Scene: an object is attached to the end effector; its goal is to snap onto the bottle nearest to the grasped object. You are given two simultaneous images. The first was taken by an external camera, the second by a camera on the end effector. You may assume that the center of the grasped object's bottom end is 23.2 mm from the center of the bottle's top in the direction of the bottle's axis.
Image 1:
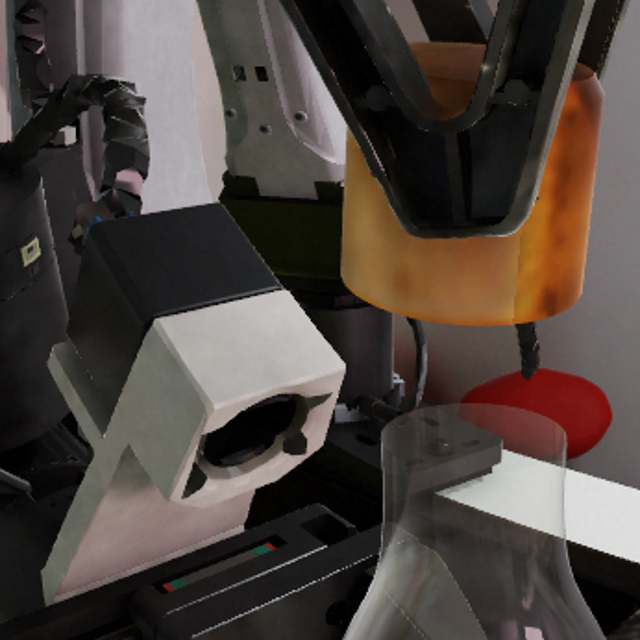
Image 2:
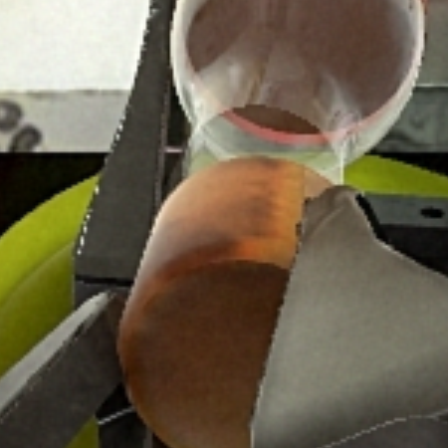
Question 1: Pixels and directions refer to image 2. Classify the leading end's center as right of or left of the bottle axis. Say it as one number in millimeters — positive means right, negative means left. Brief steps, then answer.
Leading end at x=259, y=261, bottle at x=261, y=177
Gap along the axis ≈ 23.2 mm
Pushed straight on, it lands at x=276, y=179
Its miss has a component of 15.1 px right
Scale that way ≈ 6.22 px/mm
Offset = 15.1 / 6.22 = 2.4 mm
So: 2.4
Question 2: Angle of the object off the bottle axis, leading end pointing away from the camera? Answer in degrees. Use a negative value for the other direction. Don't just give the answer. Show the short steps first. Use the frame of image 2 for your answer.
If it were straight, the object would be seen about 35° from end-on
It's seen about 27° from end-on
Its tail end leans 35 - 27 = 8° closer to the camera, so its leading end points farther from the camera
So: 8
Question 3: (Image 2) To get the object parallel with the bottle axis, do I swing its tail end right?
No
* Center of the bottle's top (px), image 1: x=473, y=435
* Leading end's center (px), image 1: x=461, y=276
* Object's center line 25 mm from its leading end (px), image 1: x=477, y=89
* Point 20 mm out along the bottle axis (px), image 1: x=475, y=297
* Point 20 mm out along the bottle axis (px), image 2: x=245, y=246
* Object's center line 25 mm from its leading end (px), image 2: x=247, y=354
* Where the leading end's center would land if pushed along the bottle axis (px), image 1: x=460, y=440
